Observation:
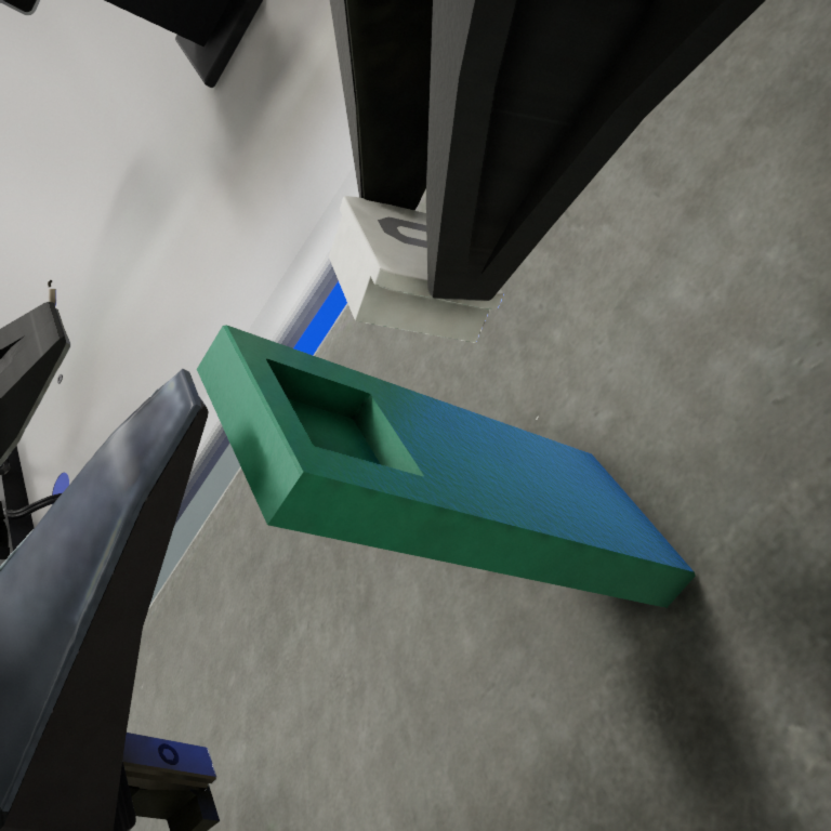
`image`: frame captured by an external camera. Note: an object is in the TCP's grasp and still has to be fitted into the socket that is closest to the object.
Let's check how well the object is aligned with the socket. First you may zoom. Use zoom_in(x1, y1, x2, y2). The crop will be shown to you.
zoom_in(140, 110, 580, 550)
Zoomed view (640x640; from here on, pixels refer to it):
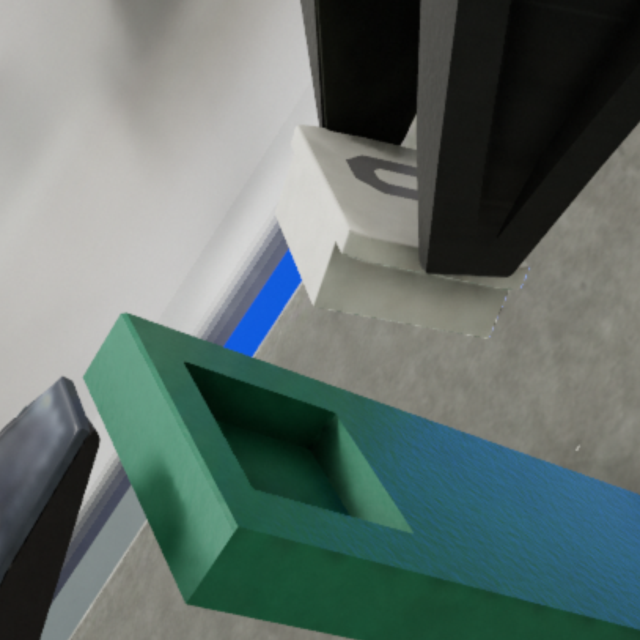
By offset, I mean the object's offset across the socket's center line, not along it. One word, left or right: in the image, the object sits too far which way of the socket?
left
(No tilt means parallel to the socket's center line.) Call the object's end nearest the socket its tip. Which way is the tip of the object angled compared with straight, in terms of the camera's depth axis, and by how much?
Away from the camera, 9°
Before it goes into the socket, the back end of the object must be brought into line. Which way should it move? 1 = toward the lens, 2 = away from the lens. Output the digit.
2
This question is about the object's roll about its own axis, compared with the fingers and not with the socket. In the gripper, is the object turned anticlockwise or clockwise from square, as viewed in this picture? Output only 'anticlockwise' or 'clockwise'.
clockwise
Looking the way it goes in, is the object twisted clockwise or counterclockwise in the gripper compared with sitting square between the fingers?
It's twisted clockwise in the gripper.
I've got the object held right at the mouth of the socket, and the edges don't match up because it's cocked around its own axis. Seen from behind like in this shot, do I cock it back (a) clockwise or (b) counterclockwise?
b
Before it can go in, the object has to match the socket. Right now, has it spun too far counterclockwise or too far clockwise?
clockwise
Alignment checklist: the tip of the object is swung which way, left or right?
right
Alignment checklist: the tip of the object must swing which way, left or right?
left
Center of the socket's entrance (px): (297, 446)
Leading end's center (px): (378, 275)
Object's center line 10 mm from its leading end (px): (406, 200)
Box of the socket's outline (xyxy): [182, 360, 414, 534]
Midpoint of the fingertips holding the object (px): (395, 205)
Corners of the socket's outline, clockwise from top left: (182, 360), (334, 412), (414, 534), (253, 488)
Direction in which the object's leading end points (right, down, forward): [-0.33, 0.81, 0.49]
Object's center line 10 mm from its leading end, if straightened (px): (425, 205)
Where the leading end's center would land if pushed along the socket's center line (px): (273, 433)
